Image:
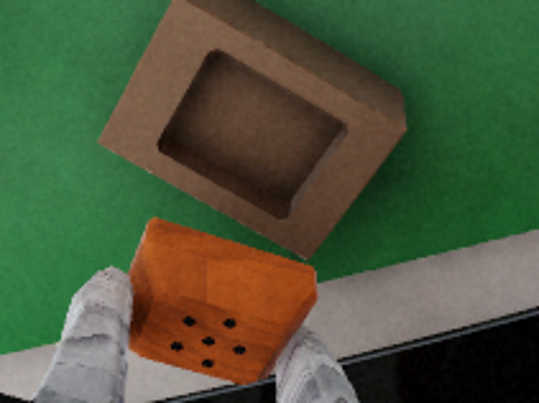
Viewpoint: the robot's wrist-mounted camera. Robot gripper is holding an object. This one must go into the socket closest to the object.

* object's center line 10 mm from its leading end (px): (210, 315)
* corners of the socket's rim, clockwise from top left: (212, 45), (352, 127), (284, 222), (153, 148)
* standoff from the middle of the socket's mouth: 37 mm

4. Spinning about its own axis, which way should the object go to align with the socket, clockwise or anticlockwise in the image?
It should go clockwise.

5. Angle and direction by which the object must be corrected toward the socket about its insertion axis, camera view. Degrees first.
7° clockwise

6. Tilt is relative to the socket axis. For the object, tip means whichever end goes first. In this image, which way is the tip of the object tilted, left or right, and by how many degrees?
Left, 9 degrees

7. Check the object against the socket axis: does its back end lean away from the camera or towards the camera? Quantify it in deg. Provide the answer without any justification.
5 deg away

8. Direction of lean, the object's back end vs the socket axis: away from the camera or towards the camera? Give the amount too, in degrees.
5 deg away
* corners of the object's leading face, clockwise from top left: (152, 212), (316, 264), (263, 351), (114, 309)
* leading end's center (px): (212, 287)
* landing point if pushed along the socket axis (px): (233, 216)
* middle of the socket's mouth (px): (250, 137)

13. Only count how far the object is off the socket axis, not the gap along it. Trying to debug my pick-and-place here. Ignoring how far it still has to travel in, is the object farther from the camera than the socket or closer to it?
Farther

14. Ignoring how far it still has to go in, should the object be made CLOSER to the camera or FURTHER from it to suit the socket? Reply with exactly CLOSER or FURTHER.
CLOSER
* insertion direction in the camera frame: [0.13, -0.52, 0.85]
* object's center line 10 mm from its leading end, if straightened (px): (205, 310)
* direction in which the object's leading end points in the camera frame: [0.00, -0.63, 0.78]
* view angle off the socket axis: 25 deg
